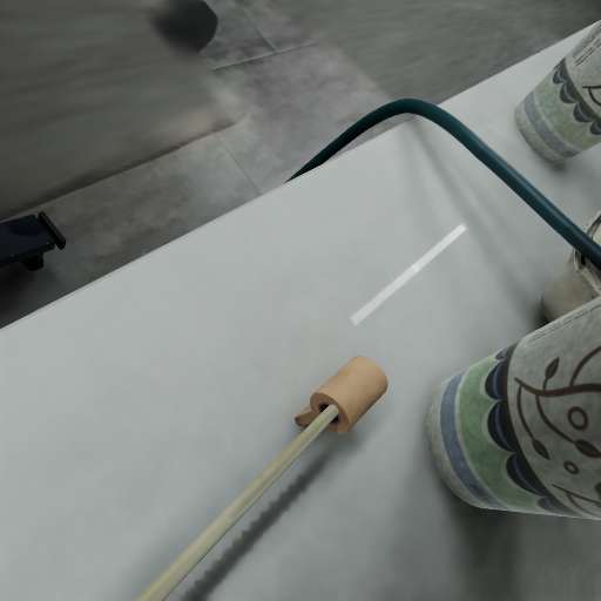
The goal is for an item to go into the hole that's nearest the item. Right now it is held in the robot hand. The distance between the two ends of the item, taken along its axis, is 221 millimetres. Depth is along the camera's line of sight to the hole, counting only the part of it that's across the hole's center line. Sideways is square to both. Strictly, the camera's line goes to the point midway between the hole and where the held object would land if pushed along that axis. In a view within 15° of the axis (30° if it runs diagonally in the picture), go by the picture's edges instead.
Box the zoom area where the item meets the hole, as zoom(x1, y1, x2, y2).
zoom(240, 370, 360, 490)
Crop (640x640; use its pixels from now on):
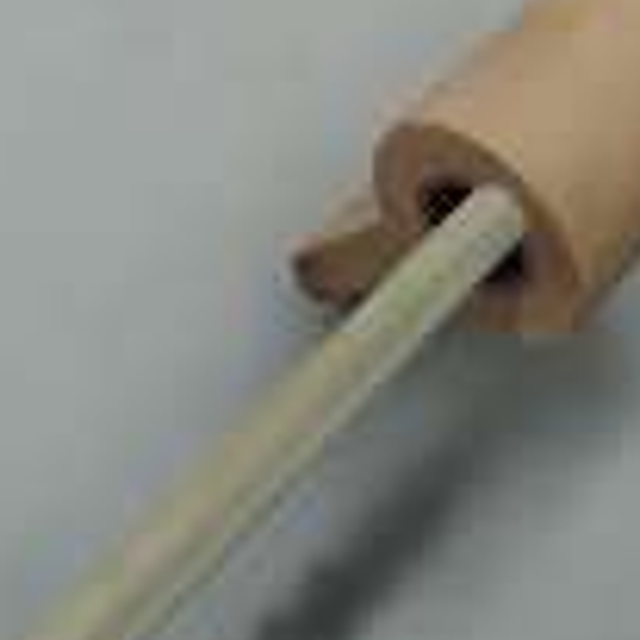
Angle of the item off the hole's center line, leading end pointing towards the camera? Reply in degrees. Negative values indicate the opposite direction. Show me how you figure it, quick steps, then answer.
If it were straight, the item would be seen about 57° from end-on
It's seen about 61° from end-on
Its rear end leans 61 - 57 = 4° away from the camera, so its leading end points towards the camera
So: 4
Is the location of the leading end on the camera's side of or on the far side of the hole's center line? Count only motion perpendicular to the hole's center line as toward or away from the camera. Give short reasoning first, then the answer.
Leading end at (506, 205), hole at (473, 234)
Gap along the axis ≈ 1.3 mm
Pushed straight in, it lands at (518, 193)
Its miss has a component of 61.1 px towards the camera
Scale that way ≈ 8.65 px/mm
Offset = 61.1 / 8.65 = 7.1 mm
So: camera's side
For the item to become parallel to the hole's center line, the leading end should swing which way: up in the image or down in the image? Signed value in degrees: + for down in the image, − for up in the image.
1
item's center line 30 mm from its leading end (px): (176, 549)
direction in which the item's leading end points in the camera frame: [0.65, -0.51, 0.57]
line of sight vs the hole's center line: 58 degrees
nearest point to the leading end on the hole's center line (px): (461, 246)
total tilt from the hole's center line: 4 degrees
